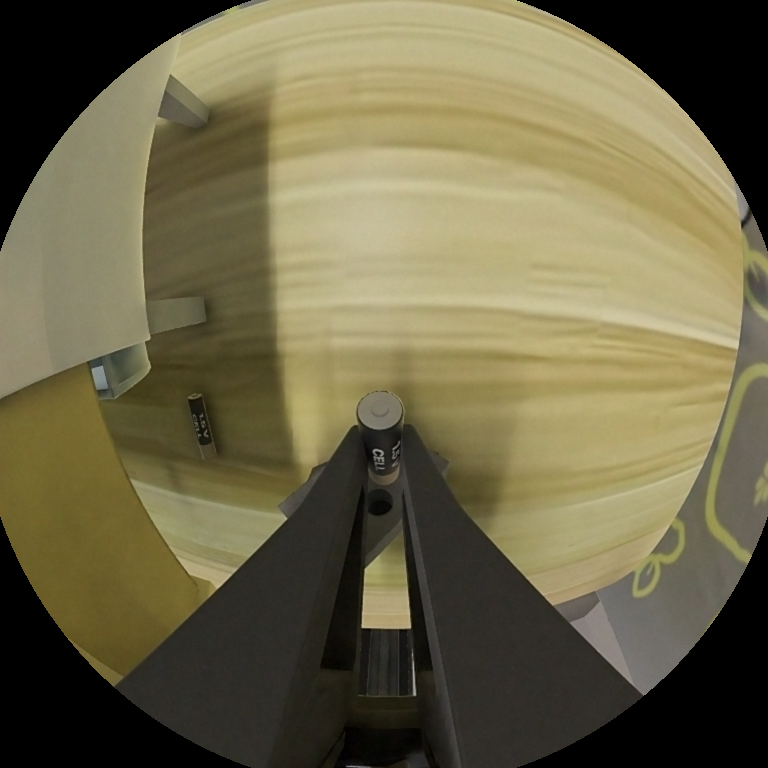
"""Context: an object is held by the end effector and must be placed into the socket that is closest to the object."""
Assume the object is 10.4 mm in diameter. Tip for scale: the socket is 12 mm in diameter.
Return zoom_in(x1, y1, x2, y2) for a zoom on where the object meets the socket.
zoom_in(320, 390, 470, 540)
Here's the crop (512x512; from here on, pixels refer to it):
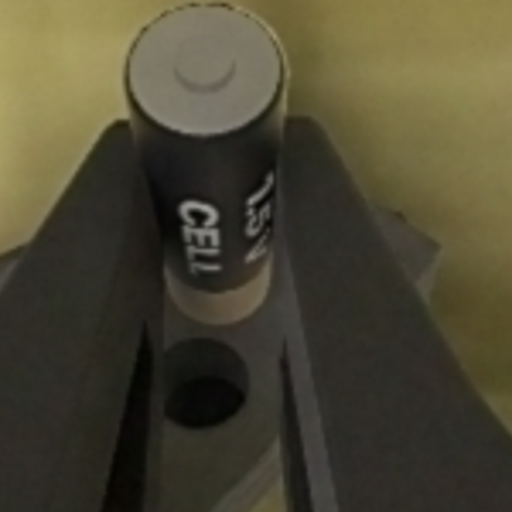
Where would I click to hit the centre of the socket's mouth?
(199, 382)
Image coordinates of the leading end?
(218, 277)
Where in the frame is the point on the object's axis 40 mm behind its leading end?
(206, 93)
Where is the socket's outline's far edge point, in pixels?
(191, 338)
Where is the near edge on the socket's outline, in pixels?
(206, 429)
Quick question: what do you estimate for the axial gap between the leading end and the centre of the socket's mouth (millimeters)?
20.2 mm
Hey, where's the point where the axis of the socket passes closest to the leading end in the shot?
(183, 310)
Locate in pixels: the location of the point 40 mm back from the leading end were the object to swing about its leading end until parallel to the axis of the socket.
(183, 7)
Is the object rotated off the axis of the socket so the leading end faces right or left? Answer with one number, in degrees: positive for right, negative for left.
-0.6
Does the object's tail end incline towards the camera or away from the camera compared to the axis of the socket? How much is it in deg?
Towards, 10.5°
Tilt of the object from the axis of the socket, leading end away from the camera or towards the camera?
Away
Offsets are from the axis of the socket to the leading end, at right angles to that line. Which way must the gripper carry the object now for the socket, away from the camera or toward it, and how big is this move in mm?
Toward the camera, 3.1 mm.
